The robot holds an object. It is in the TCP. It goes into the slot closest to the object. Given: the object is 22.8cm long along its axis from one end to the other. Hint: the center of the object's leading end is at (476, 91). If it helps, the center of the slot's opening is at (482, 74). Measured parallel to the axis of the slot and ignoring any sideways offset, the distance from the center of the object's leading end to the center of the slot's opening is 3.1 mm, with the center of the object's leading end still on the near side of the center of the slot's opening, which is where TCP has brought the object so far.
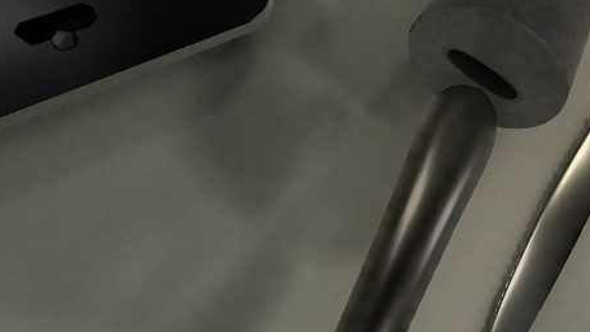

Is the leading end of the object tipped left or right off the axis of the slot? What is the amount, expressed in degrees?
4° left
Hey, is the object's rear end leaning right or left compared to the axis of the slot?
right
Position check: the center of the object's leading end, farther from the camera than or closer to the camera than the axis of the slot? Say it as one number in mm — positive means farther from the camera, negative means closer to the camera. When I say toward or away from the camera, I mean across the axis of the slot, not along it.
+2.7
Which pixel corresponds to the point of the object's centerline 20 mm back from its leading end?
(445, 165)
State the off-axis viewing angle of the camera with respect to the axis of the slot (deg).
52
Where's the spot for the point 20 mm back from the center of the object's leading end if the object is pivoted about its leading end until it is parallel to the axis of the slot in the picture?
(439, 162)
